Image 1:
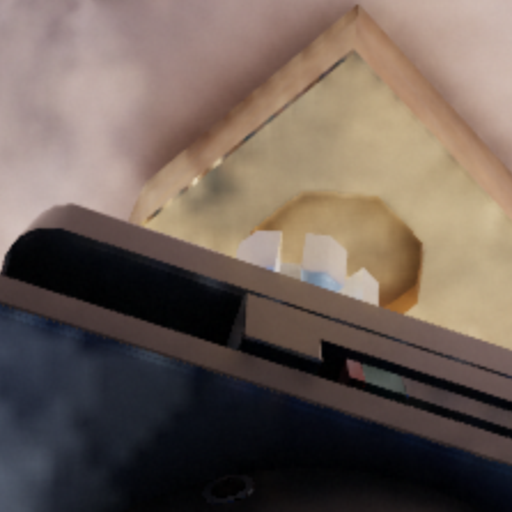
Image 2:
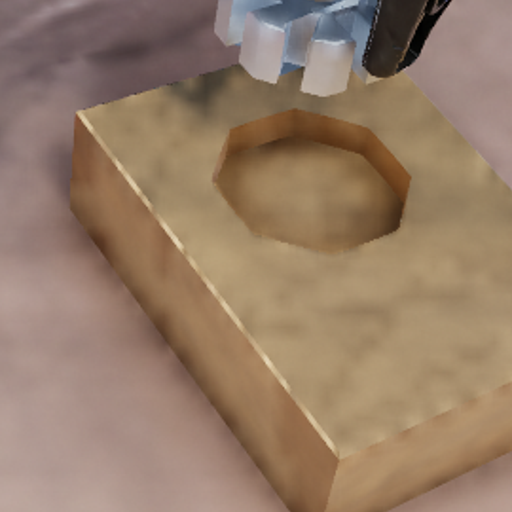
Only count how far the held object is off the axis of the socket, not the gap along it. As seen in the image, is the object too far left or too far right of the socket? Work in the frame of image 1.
Too far left
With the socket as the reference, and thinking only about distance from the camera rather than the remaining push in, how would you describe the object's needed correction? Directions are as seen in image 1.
Further from the camera
